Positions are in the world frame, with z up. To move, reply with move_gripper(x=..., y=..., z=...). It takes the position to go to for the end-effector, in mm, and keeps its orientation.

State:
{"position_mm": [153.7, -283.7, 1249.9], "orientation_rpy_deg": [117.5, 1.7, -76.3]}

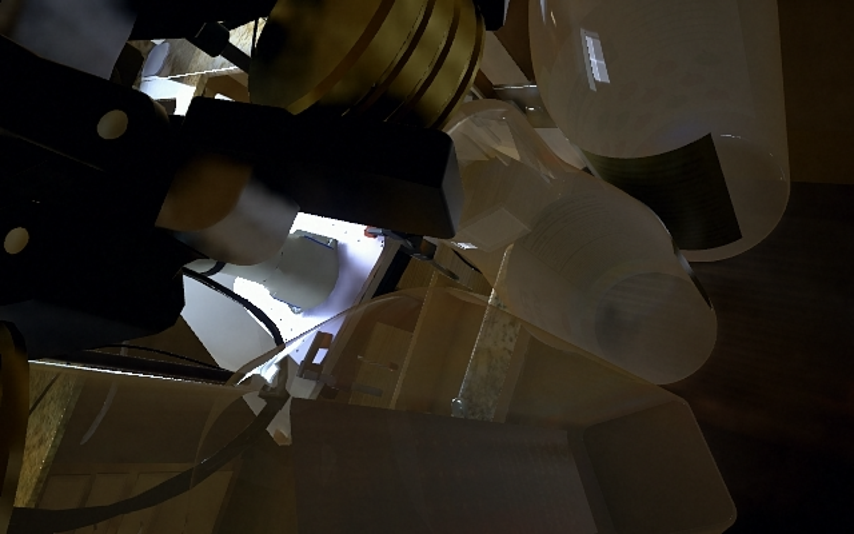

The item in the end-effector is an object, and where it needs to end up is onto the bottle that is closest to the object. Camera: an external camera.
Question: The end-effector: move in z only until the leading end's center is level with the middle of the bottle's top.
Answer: move_gripper(x=153.7, y=-283.7, z=1221.9)
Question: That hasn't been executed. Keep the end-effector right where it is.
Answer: move_gripper(x=153.7, y=-283.7, z=1249.9)
